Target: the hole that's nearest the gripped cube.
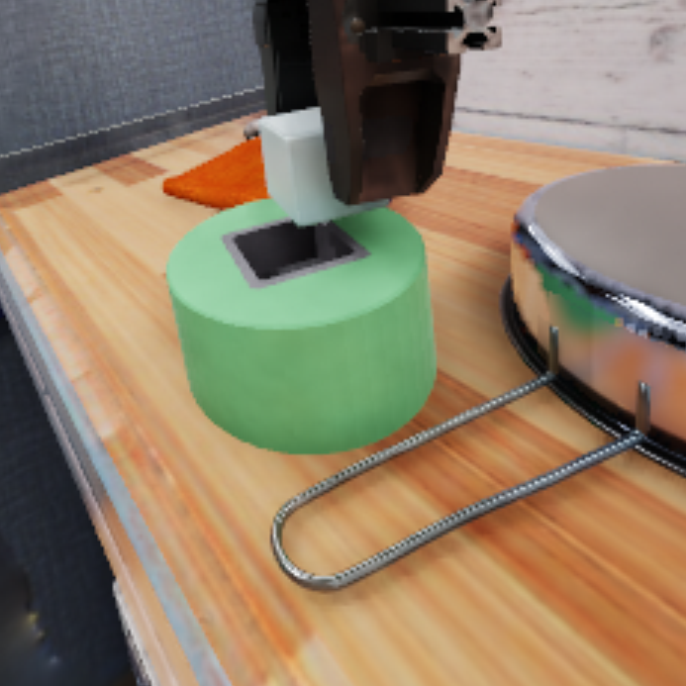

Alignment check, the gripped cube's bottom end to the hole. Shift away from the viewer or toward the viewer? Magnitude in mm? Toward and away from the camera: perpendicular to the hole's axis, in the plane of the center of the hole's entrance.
Toward, 2 mm

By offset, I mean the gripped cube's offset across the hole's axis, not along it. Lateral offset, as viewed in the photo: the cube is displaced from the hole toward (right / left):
Right

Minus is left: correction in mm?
-11 mm

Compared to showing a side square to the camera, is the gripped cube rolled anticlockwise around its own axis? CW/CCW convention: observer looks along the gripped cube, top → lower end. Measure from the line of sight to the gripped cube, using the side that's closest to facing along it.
Yes

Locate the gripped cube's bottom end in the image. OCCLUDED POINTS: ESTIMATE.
(324, 201)

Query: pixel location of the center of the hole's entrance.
(289, 244)

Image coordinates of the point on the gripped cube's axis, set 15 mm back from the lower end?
(318, 148)

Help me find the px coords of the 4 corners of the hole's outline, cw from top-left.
(230, 236), (312, 214), (357, 253), (259, 281)

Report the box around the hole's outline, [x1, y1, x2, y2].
[230, 214, 357, 281]

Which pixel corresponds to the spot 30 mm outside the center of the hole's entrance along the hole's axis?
(273, 140)

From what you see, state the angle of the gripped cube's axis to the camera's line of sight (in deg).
66°

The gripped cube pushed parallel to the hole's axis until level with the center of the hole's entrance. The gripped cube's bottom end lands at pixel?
(329, 236)

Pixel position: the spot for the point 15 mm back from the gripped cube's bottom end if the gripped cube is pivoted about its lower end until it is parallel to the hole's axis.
(317, 148)
